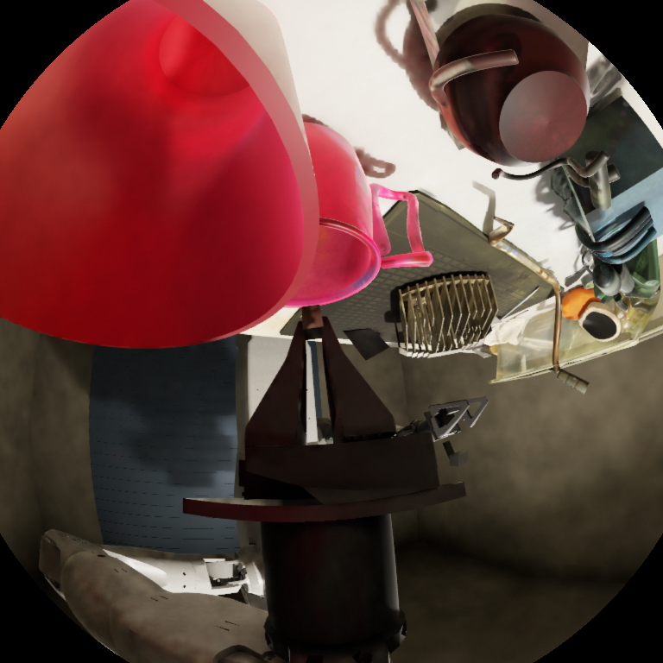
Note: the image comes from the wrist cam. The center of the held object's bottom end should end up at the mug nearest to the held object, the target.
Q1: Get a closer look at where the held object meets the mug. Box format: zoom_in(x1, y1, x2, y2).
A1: zoom_in(200, 130, 450, 380)
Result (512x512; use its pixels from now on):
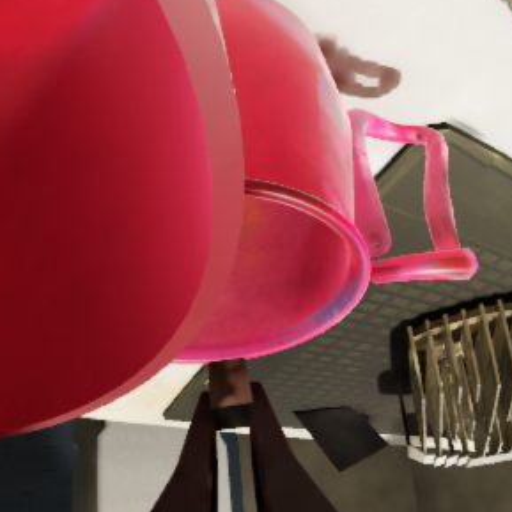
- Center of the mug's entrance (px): [204, 294]
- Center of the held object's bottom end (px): [226, 373]
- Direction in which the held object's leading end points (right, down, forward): [-0.09, -0.92, 0.39]
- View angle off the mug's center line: 59°
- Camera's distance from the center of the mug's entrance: 15.7 cm
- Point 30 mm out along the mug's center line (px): [209, 393]
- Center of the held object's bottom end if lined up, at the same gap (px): [208, 366]
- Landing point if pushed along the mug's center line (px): [222, 303]
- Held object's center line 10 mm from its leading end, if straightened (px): [229, 407]

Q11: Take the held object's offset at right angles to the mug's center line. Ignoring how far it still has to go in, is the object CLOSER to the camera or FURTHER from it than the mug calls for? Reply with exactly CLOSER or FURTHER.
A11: FURTHER

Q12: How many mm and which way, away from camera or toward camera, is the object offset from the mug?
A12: 5 mm away from the camera.

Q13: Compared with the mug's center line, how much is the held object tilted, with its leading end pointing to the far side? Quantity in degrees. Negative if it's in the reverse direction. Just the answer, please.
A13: 4

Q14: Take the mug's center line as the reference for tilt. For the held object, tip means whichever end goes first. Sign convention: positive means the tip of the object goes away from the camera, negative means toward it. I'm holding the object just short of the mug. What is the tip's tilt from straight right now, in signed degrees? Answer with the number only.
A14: 4

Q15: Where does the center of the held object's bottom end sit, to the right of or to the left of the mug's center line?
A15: Right
